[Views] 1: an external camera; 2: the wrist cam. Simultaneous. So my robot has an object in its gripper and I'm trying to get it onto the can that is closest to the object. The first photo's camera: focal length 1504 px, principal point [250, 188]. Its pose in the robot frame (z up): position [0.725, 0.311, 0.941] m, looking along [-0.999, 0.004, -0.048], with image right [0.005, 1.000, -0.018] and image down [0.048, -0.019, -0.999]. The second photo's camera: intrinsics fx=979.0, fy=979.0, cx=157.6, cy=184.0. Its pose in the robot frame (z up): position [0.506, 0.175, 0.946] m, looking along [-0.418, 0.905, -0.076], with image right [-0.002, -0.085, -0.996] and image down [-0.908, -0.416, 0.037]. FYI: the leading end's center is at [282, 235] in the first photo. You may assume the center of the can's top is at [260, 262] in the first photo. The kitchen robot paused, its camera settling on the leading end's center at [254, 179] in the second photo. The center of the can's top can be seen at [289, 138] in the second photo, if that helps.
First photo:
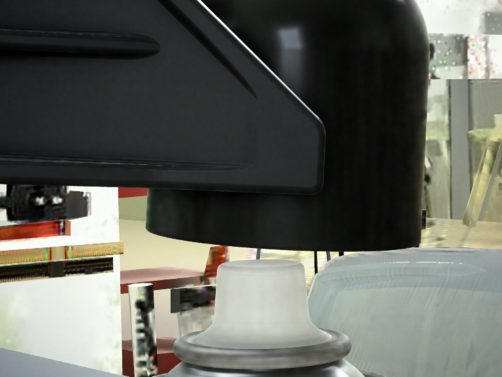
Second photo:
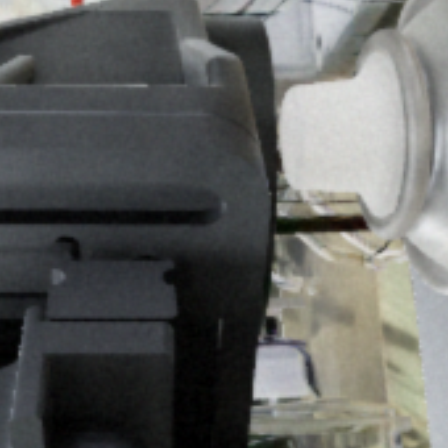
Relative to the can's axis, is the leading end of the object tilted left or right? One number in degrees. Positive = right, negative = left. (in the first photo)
-4

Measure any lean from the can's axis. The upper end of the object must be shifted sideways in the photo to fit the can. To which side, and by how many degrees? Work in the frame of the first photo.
Left, 4°

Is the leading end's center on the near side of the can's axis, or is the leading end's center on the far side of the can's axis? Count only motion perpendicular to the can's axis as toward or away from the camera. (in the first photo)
far side

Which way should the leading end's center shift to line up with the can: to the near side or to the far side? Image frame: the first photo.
near side

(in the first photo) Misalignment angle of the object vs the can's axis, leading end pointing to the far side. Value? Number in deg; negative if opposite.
1

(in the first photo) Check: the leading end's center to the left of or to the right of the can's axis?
right

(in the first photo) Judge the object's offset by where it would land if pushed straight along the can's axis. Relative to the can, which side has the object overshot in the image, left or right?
Right
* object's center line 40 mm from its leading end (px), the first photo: [293, 23]
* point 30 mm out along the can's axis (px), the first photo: [257, 99]
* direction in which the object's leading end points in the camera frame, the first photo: [-0.05, 1.00, 0.07]
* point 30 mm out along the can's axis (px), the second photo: [95, 145]
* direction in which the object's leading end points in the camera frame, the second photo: [1.00, 0.01, 0.02]
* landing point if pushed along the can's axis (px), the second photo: [280, 178]
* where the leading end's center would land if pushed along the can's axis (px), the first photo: [283, 258]

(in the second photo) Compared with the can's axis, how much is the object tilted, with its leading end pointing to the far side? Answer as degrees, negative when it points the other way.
-3

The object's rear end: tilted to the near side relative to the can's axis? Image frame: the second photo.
no
